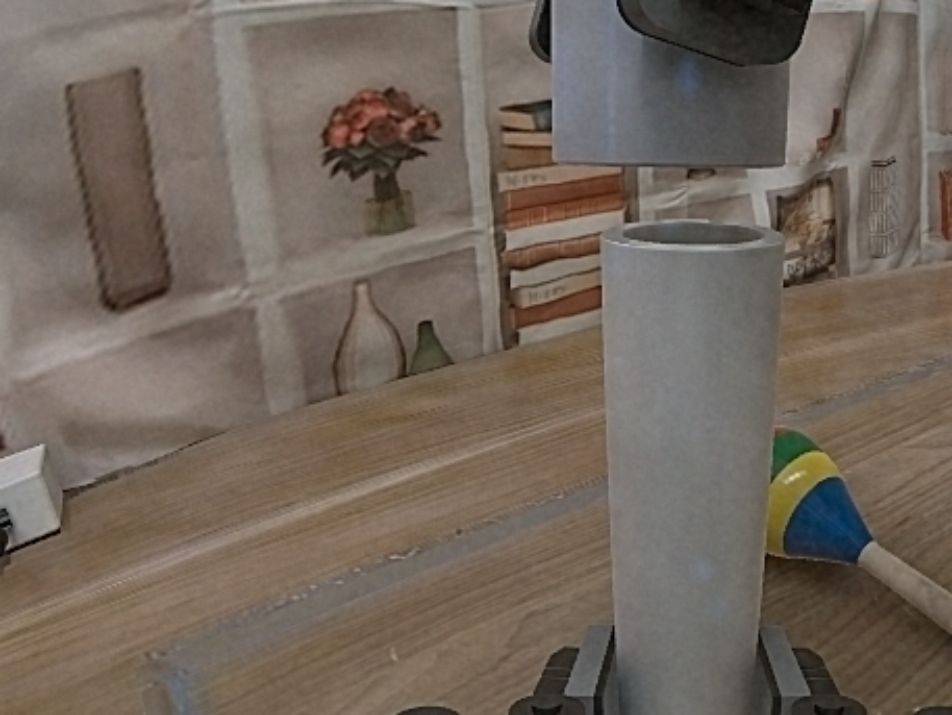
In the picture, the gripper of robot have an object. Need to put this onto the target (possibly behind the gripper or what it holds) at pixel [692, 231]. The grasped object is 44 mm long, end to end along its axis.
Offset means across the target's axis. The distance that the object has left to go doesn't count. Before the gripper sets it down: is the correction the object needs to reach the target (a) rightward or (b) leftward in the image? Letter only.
a
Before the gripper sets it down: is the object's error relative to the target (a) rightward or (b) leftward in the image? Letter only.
b
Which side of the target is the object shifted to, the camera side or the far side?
The far side, 3.3 mm.
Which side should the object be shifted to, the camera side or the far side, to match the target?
The camera side, 3.3 mm.
